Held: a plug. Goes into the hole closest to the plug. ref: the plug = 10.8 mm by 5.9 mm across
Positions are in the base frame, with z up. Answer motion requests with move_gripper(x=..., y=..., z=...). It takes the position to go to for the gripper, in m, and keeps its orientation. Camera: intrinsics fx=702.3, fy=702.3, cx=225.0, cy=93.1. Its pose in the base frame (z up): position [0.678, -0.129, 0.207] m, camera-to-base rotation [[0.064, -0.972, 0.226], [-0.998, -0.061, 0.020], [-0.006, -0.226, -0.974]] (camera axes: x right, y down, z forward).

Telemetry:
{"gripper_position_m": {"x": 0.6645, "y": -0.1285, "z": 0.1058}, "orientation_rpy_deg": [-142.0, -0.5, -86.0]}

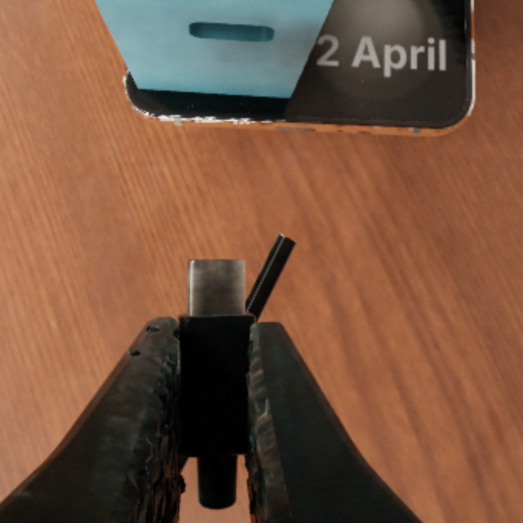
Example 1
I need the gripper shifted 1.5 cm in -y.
move_gripper(x=0.6645, y=-0.1435, z=0.1058)

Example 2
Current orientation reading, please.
[-142.0, -0.5, -86.0]
